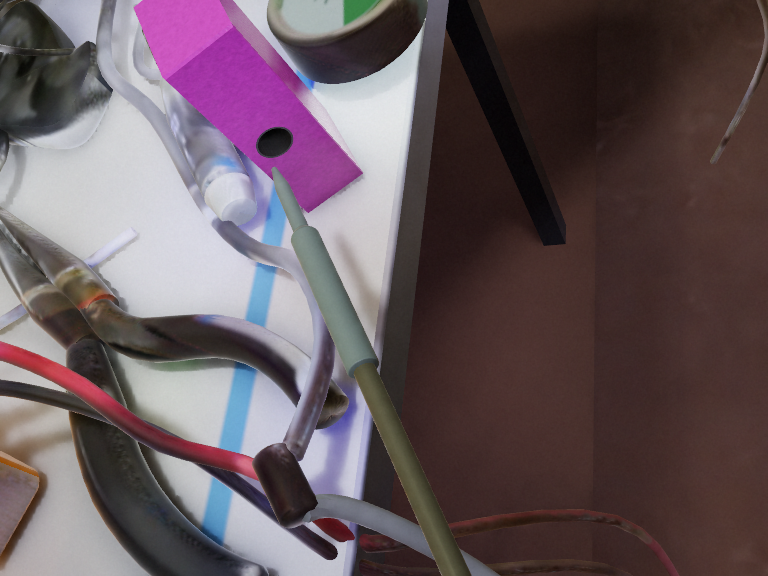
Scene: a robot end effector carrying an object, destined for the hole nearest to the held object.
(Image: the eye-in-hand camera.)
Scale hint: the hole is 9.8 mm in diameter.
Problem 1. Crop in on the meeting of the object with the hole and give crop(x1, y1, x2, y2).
crop(190, 110, 350, 270)
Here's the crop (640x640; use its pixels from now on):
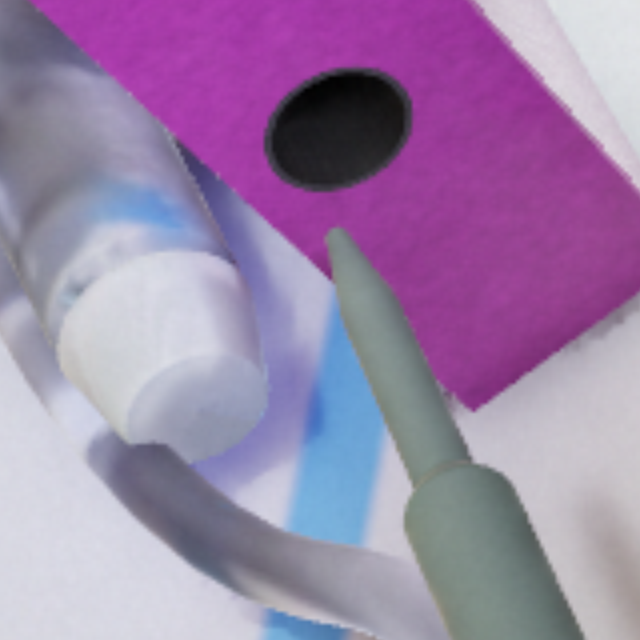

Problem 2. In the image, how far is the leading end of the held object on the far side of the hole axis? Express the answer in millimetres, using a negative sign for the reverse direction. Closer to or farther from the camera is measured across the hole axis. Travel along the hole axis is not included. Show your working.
Leading end at (335, 233), hole at (339, 130)
Gap along the axis ≈ 12.1 mm
Pushed straight in, it lands at (279, 121)
Its miss has a component of 34.2 px nearer to the camera
Scale that way ≈ 10.89 px/mm
Offset = 34.2 / 10.89 = 3.1 mm
Final answer: -3.1

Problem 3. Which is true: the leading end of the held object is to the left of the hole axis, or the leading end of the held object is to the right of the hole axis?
Left

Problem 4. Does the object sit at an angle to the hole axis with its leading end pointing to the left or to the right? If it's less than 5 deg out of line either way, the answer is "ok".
ok

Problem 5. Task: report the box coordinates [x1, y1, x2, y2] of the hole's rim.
[271, 73, 405, 185]

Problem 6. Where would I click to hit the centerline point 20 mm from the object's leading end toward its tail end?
(425, 433)

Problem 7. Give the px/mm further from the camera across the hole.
10.8

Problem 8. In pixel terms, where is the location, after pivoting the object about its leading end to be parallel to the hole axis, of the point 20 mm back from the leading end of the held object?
(434, 434)
